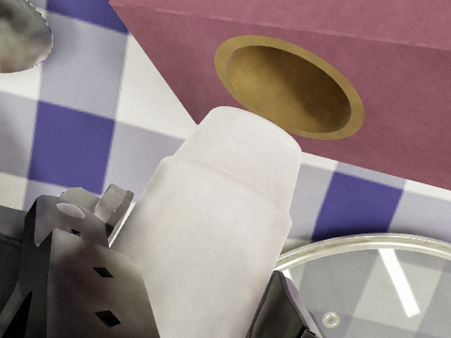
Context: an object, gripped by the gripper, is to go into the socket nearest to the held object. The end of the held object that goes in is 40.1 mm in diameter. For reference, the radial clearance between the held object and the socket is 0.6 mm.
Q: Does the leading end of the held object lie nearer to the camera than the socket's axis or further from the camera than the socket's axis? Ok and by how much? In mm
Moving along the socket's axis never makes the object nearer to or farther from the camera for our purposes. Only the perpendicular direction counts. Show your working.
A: Leading end at [258, 129], socket at [286, 93]
Gap along the axis ≈ 16.4 mm
Pushed straight in, it lands at [282, 84]
Its miss has a component of 5.6 px nearer to the camera
Scale that way ≈ 1.67 px/mm
Offset = 5.6 / 1.67 = 3.4 mm
Final answer: 3.4 mm nearer
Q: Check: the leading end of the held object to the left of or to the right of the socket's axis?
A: left
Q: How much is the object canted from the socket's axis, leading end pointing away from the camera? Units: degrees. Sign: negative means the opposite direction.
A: -8
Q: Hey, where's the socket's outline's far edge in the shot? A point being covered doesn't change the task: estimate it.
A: [272, 119]
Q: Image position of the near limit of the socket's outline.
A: [305, 59]
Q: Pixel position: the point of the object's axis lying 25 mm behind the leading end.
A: [219, 208]
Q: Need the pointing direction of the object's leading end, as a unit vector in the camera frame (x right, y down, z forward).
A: [0.43, -0.87, 0.24]
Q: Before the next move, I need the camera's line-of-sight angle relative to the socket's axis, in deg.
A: 60
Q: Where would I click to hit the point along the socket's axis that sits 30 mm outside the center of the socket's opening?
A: [243, 177]
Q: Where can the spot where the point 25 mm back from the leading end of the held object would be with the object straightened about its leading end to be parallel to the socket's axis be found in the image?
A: [218, 205]
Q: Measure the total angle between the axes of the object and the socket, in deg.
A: 8
